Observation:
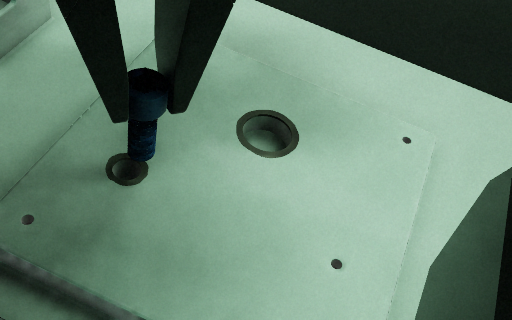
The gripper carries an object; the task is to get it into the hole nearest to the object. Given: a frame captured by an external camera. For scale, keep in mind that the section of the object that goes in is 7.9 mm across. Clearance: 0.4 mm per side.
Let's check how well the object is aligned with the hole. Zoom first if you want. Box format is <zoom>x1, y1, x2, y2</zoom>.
<zoom>60, 60, 200, 200</zoom>
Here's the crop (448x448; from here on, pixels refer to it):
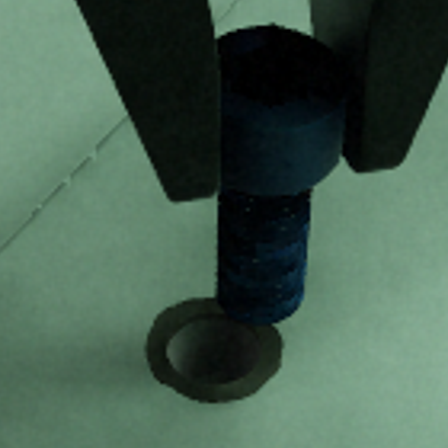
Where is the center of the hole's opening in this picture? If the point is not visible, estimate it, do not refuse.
(214, 348)
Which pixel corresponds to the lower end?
(260, 295)
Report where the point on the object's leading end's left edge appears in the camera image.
(215, 294)
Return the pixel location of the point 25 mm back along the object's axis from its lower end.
(269, 100)
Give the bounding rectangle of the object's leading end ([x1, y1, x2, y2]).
[215, 263, 303, 329]
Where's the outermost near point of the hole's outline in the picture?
(213, 385)
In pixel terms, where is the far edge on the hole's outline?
(215, 312)
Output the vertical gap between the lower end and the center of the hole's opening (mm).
8.3 mm
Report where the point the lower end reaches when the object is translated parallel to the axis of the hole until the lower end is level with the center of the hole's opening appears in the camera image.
(258, 351)
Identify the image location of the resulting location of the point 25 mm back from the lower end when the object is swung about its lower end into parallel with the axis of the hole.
(266, 98)
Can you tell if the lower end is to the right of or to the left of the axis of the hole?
right
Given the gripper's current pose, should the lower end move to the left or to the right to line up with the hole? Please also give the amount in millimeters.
left, 4.1 mm
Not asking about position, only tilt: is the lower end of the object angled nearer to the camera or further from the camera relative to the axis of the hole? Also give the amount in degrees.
further, 1°
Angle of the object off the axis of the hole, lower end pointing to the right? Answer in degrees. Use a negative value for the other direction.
-1
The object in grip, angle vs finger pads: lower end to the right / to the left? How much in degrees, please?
0°
